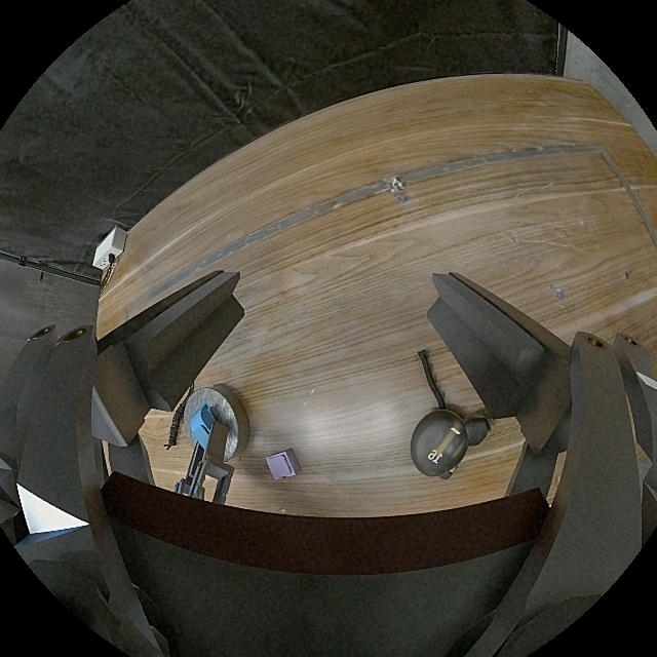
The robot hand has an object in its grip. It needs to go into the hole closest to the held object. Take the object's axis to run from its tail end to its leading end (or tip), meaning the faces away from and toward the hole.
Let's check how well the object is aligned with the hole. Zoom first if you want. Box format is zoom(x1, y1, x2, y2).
zoom(160, 370, 270, 480)
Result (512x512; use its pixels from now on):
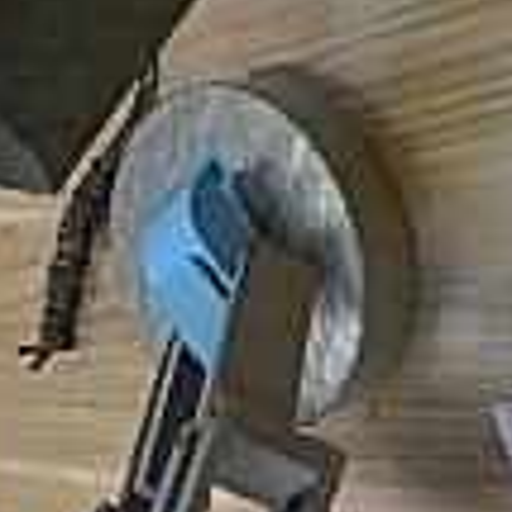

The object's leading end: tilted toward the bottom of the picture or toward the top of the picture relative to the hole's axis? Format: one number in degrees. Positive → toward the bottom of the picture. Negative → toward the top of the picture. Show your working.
Leading end at (233, 259)
20 mm back along its center line: (188, 287)
If it were straight, that would be at (183, 268)
The difference has a component of 19.4 px toward the bottom of the picture
At about 3.61 px/mm, that's 19.4 / 3.61 = 5.4 mm
Its tail end leans asin(5.4 / 20) = 16° that way, so its leading end points toward the top of the picture
Answer: -16

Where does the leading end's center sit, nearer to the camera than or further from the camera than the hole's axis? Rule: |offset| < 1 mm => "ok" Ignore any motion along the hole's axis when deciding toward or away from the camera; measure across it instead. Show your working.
Leading end at (233, 259), hole at (223, 262)
Gap along the axis ≈ 12.7 mm
Pushed straight in, it lands at (262, 254)
Its miss has a component of 40.4 px nearer to the camera
Scale that way ≈ 2.26 px/mm
Offset = 40.4 / 2.26 = 17.9 mm
Answer: Nearer
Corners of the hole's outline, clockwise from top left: (215, 157), (299, 306), (234, 364), (155, 220)
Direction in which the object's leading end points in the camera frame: [0.28, -0.10, 0.96]
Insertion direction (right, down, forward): [0.33, 0.16, 0.93]
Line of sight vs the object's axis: 50°
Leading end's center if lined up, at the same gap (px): (193, 267)
